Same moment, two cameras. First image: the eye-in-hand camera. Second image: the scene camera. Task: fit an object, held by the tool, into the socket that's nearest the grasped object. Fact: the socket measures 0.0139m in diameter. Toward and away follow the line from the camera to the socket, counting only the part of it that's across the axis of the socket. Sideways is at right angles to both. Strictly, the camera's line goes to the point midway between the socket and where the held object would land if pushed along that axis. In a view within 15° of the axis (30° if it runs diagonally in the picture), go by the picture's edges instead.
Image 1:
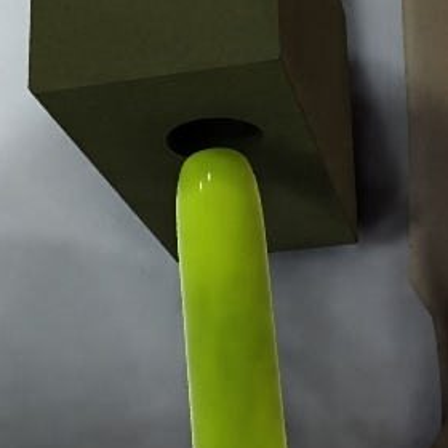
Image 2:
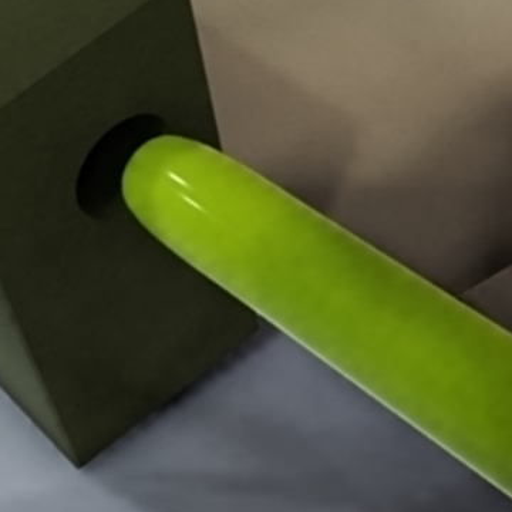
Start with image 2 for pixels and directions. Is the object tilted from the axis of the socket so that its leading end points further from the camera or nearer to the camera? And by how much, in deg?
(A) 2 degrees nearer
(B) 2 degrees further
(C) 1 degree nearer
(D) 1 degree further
A
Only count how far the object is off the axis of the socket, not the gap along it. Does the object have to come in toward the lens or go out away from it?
out
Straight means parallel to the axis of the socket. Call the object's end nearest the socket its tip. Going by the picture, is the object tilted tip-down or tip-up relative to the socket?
tip-down
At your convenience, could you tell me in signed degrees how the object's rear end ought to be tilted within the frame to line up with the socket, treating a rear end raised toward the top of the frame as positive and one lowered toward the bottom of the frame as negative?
-3°
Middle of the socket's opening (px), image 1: (216, 140)
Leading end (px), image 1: (214, 158)
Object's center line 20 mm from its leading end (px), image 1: (227, 296)
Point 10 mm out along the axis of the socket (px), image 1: (217, 206)
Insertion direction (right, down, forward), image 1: [-0.02, -0.95, 0.30]
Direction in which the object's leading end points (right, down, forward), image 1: [-0.09, -0.95, 0.31]
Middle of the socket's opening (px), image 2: (124, 167)
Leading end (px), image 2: (146, 167)
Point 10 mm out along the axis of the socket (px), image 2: (182, 213)
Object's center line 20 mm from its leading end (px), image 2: (282, 258)
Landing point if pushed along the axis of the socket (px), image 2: (123, 149)
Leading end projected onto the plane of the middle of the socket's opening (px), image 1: (213, 131)
